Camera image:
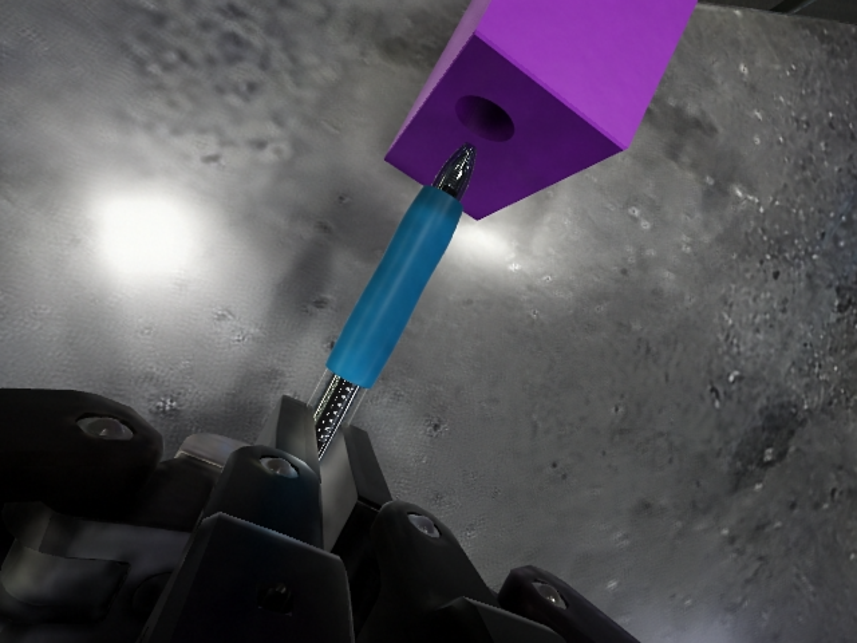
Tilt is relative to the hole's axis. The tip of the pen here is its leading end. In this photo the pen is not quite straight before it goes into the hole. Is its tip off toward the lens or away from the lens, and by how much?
Toward the lens, 7.4°
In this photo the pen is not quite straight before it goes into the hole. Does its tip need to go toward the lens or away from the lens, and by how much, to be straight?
Away from the lens, 7.4°
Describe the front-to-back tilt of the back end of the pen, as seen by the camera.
Leaning away from the camera
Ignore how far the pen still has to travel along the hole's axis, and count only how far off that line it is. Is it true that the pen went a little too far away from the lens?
Yes
